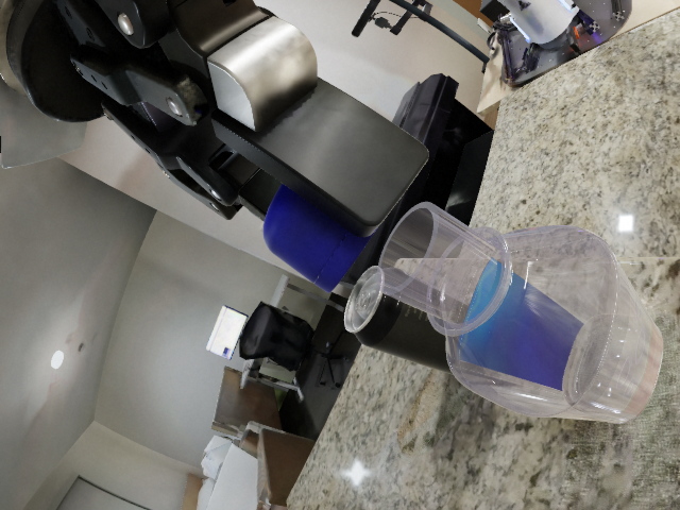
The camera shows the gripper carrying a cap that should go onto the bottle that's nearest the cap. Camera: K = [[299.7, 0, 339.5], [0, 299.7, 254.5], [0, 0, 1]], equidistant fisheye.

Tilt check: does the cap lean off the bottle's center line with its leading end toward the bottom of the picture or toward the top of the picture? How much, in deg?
7 degrees down

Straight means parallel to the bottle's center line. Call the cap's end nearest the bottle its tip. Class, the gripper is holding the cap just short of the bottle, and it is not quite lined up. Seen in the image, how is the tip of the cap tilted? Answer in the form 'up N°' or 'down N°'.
down 7°

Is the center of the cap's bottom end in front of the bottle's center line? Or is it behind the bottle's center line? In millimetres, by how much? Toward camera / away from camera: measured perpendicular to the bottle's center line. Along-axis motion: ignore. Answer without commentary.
1 mm in front

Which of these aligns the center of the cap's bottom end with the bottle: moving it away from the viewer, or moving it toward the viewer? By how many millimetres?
1 mm away

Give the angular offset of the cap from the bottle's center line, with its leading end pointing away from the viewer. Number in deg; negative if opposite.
-15

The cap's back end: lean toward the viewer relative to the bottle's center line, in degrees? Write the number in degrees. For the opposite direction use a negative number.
-15
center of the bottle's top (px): x=404, y=246
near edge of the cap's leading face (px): x=370, y=239
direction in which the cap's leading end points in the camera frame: [0.83, 0.56, 0.01]
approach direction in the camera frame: [0.87, 0.42, 0.25]
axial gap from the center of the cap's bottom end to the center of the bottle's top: 10 mm
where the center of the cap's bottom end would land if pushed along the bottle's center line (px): x=401, y=256
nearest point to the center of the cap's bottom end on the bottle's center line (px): x=369, y=228
